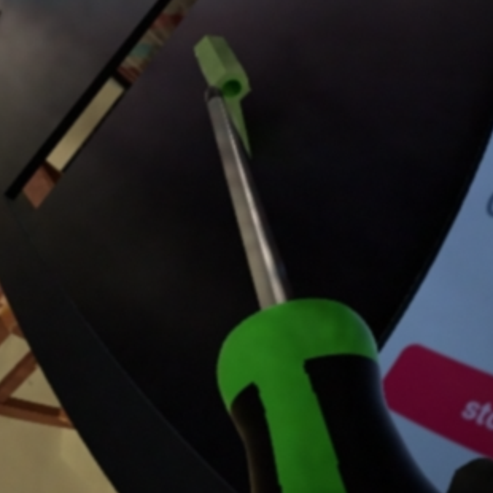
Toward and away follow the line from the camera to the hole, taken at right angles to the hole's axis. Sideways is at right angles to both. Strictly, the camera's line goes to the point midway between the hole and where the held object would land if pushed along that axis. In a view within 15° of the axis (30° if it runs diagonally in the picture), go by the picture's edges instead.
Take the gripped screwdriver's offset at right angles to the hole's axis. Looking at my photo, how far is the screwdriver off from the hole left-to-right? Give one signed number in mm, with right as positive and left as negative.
-6.0 mm

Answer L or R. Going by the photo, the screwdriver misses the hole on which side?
L

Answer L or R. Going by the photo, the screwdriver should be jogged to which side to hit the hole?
R

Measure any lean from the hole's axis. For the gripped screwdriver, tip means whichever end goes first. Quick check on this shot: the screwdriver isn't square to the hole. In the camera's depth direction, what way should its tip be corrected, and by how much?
Toward the camera, 13°

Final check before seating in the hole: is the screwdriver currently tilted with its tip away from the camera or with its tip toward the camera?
It is tilted with its tip 13° away from the camera.

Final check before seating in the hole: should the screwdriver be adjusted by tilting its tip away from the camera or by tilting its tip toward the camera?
It should be adjusted by tilting its tip 13° toward the camera.

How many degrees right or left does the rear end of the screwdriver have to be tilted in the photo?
3° right.

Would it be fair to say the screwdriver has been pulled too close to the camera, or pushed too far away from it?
pulled

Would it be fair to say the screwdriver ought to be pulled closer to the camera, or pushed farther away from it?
pushed

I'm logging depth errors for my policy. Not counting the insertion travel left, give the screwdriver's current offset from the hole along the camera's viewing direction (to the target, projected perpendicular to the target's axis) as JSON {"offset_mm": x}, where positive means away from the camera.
{"offset_mm": -5.8}
